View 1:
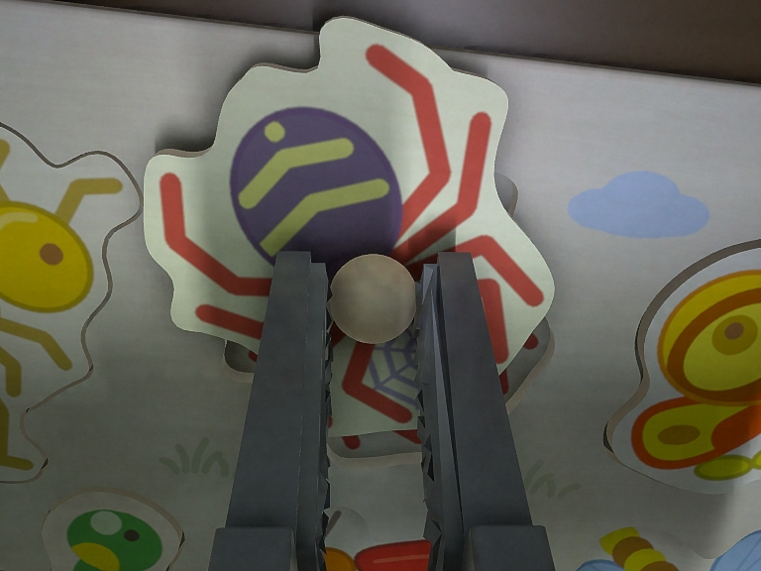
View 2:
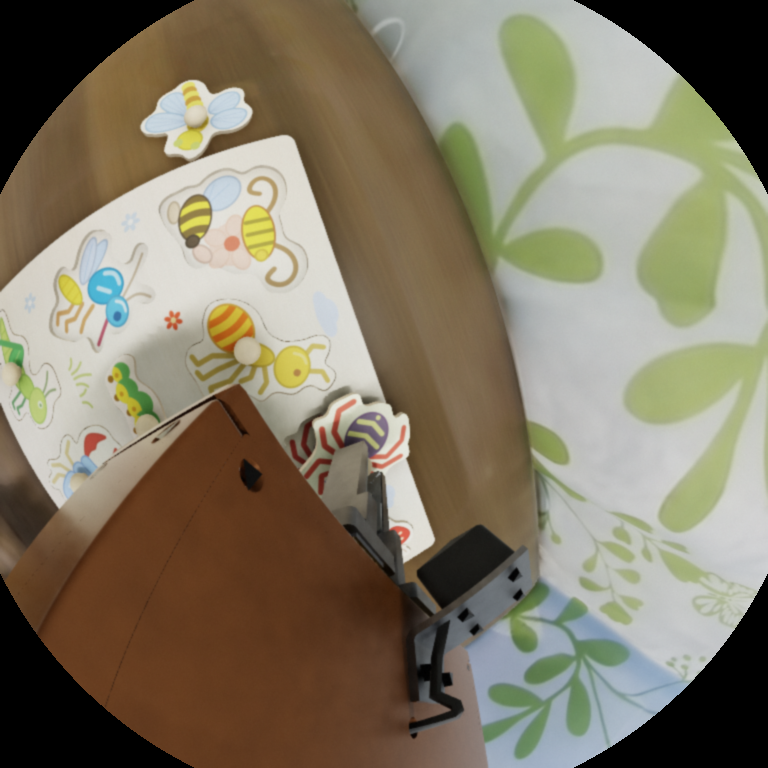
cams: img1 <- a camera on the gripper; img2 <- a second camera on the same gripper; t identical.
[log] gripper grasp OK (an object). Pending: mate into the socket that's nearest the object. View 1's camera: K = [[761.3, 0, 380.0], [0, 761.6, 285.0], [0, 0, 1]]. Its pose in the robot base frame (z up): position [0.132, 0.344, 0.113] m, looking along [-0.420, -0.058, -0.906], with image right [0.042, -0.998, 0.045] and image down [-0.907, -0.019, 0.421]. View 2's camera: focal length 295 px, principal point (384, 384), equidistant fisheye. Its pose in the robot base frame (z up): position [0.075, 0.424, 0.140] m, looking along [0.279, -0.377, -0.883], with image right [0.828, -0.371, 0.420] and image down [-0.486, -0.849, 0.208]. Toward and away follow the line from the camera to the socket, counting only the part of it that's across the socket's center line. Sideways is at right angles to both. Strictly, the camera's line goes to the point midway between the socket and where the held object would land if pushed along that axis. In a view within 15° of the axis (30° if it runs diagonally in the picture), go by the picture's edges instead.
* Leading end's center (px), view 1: (359, 245)
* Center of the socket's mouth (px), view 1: (387, 316)
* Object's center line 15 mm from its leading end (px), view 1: (361, 286)
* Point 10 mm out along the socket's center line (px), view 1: (391, 344)
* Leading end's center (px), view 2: (356, 451)
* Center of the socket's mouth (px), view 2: (329, 467)
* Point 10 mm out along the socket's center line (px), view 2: (333, 475)
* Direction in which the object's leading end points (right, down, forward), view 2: [-0.43, -0.20, 0.88]
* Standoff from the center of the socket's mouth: 10.4 mm
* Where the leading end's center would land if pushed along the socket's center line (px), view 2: (350, 443)
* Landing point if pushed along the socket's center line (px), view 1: (358, 222)

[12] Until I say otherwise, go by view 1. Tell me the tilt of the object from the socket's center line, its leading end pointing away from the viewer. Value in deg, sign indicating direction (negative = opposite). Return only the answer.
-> 1

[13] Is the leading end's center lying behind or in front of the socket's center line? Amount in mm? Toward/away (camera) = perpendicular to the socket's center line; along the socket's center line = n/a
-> In front, 17.9 mm

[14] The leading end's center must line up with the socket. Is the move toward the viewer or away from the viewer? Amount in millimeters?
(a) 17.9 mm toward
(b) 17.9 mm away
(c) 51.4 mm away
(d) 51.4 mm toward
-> b

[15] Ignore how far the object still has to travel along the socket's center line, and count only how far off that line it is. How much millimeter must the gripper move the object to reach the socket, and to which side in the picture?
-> 3.5 mm to the right

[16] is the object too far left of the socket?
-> yes
